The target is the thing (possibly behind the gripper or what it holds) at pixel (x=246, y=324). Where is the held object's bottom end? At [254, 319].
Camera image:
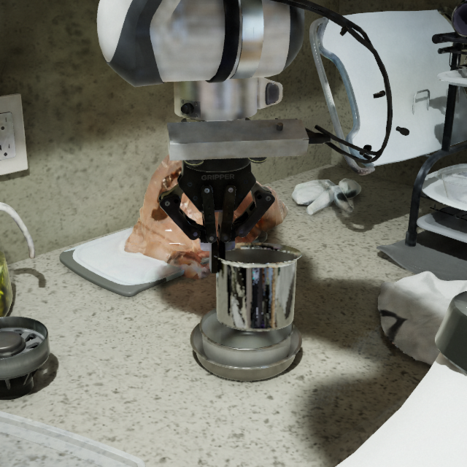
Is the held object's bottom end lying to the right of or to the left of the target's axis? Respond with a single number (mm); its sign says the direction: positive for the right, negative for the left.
9.8
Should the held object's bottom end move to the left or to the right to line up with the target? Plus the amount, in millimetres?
Left, 9.8 mm
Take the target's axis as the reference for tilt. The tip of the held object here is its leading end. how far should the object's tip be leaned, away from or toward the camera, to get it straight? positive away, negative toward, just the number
+11°
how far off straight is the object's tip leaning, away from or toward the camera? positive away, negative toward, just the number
-11°
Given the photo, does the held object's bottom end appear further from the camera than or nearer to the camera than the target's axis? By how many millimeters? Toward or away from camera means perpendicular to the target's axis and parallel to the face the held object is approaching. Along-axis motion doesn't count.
Hard to tell from this view: probably between 8.0 mm nearer and 3.0 mm further. A closer look or another angle would help.
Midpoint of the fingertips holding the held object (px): [217, 269]
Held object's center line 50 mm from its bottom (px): [255, 278]
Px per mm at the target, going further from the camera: 0.4
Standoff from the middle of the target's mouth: 9.8 mm
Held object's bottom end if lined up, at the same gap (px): [246, 316]
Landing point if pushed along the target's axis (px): [254, 326]
